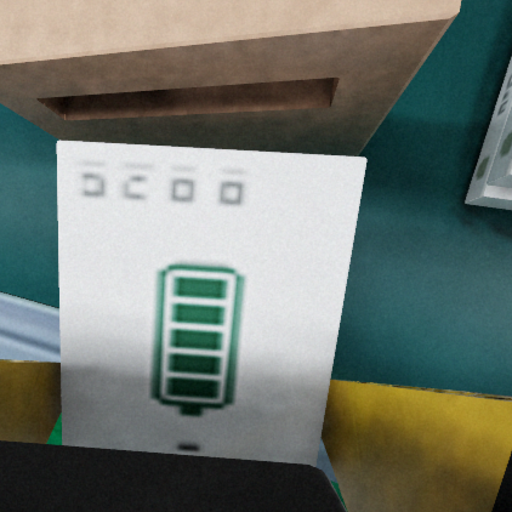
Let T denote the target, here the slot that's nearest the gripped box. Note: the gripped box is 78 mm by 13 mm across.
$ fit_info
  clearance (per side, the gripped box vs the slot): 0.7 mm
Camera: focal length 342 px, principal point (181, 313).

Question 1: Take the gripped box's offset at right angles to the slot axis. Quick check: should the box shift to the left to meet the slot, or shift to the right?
It should shift to the left.

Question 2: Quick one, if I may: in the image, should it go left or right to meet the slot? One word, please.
left

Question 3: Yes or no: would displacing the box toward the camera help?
No

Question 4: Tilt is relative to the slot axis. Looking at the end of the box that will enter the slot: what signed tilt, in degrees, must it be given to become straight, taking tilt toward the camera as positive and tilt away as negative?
-5°

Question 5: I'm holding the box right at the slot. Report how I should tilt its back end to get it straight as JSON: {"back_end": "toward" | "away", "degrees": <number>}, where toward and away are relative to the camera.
{"back_end": "toward", "degrees": 5}
